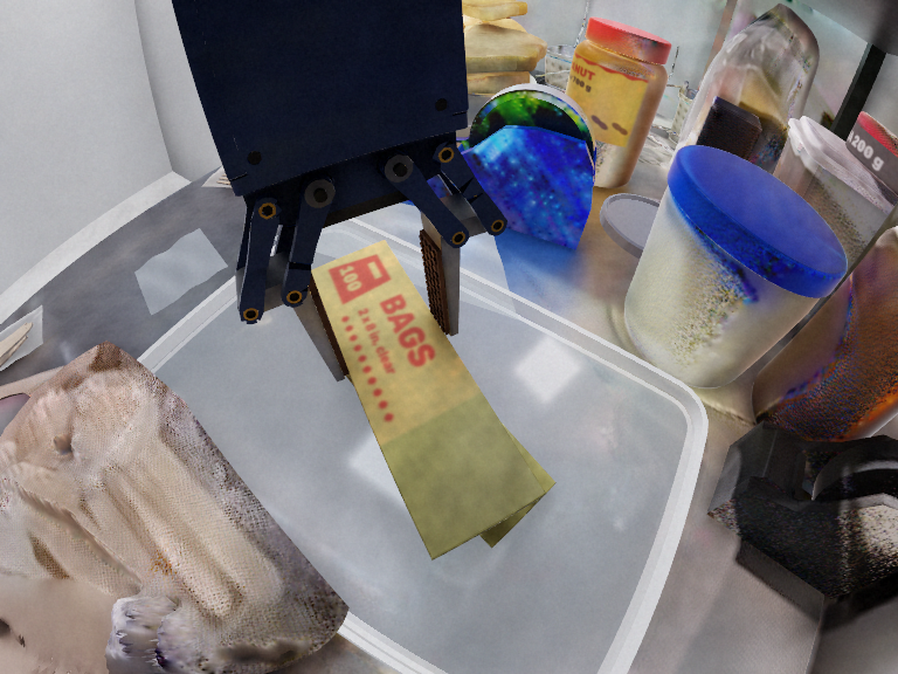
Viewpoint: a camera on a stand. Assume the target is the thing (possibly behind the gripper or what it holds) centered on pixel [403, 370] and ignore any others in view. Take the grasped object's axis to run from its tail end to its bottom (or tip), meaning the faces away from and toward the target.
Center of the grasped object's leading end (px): (400, 357)
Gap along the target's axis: 14 mm
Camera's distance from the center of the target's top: 22.5 cm
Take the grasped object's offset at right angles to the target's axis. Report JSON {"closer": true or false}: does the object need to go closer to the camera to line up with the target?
{"closer": false}
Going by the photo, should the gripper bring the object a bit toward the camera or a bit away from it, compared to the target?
A bit away from the camera, 2 mm.
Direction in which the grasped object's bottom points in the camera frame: [0.07, 0.66, 0.75]
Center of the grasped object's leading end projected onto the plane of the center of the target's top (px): (400, 373)
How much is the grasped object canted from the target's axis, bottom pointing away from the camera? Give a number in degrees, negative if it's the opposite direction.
-3
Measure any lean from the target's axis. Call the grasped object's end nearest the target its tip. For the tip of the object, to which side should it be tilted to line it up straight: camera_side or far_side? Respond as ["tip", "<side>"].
["tip", "far_side"]
